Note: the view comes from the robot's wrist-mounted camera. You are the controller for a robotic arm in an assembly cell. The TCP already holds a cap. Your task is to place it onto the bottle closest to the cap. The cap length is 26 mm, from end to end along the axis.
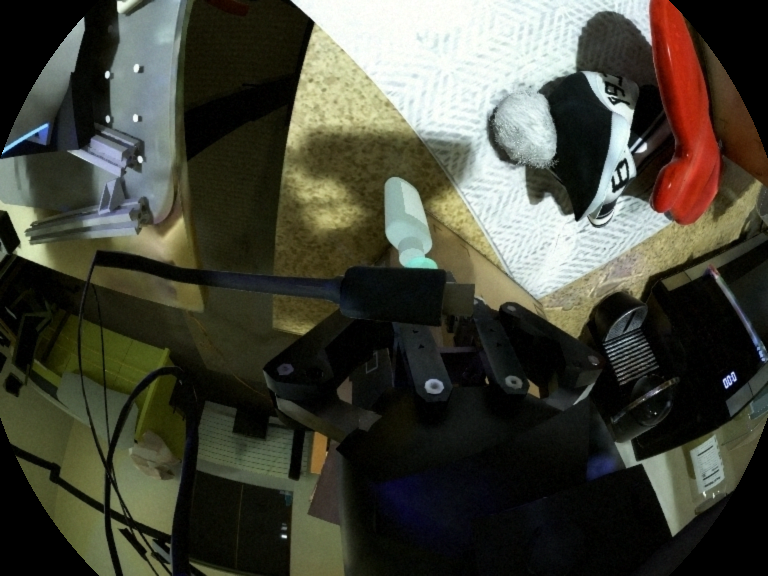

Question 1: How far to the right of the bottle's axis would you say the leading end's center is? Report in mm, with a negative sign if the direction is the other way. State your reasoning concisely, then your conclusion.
Leading end at (420, 270), bottle at (412, 258)
Gap along the axis ≈ 12.7 mm
Pushed straight on, it lands at (418, 257)
Its miss has a component of 6.3 px to the right
Scale that way ≈ 1.47 px/mm
Offset = 6.3 / 1.47 = 4.3 mm
So: 4.3

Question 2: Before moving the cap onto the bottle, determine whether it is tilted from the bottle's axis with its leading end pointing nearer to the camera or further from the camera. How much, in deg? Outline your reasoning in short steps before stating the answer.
If it were straight, the cap would be seen about 43° from end-on
It's seen about 44° from end-on
Its tail end leans 44 - 43 = 1° further from the camera, so its leading end points nearer to the camera
So: 1° nearer
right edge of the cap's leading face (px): (437, 267)
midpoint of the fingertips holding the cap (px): (421, 285)
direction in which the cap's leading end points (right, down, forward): [-0.02, -0.73, 0.68]
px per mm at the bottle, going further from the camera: 1.1
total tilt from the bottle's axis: 1°
